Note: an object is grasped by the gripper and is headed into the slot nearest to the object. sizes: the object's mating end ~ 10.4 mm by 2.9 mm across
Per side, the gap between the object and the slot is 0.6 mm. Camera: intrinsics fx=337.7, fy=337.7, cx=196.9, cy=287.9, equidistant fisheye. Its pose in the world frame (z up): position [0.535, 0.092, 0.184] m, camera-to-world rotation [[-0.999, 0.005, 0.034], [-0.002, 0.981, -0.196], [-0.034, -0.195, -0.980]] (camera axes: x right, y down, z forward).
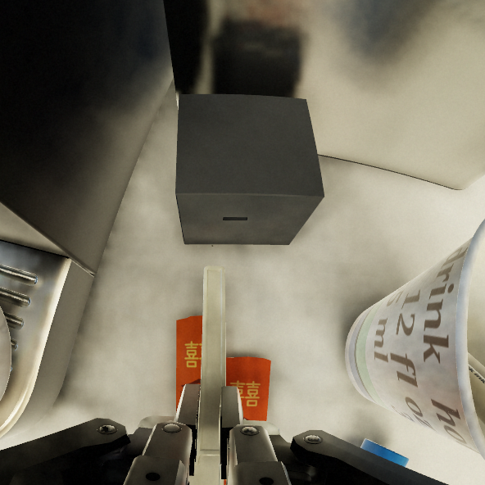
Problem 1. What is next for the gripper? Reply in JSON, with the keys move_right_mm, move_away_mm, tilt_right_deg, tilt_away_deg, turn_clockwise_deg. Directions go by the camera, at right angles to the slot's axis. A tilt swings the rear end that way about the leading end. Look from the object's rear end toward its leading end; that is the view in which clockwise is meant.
{"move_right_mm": 10.1, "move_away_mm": -1.8, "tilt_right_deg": 1, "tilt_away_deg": 1, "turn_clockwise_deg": -1}
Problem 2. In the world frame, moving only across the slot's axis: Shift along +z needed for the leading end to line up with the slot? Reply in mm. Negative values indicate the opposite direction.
2.3
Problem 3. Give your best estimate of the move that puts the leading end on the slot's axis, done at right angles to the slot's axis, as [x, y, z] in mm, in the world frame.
[-9.9, 0.0, 2.3]
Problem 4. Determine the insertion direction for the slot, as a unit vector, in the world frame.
[0.00, -1.00, 0.00]
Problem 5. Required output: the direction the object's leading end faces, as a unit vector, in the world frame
[-0.02, -1.00, -0.02]
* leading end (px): (214, 266)
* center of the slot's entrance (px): (235, 218)
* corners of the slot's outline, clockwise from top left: (223, 217), (247, 217), (246, 220), (222, 220)
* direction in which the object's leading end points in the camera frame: [0.02, -0.98, 0.22]
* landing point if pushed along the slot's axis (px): (213, 220)
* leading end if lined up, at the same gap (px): (236, 265)
